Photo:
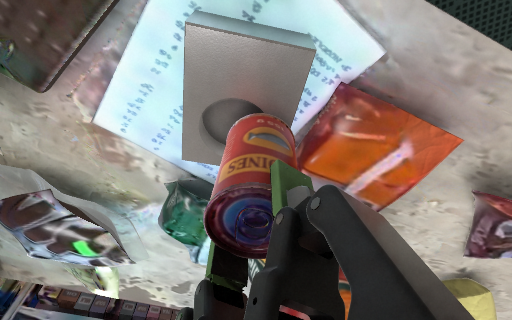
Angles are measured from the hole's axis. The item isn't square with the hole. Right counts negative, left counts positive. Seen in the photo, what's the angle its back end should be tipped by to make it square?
-3°
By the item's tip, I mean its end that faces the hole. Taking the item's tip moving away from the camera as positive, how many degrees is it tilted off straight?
7°
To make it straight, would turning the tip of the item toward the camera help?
Yes
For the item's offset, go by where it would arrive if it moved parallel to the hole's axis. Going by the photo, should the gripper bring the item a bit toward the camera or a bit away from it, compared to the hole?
A bit toward the camera, 9 mm.
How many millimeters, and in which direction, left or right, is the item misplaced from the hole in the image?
21 mm, right
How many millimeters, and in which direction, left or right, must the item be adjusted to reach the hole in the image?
21 mm, left
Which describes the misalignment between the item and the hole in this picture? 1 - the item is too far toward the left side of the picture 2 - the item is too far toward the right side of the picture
2
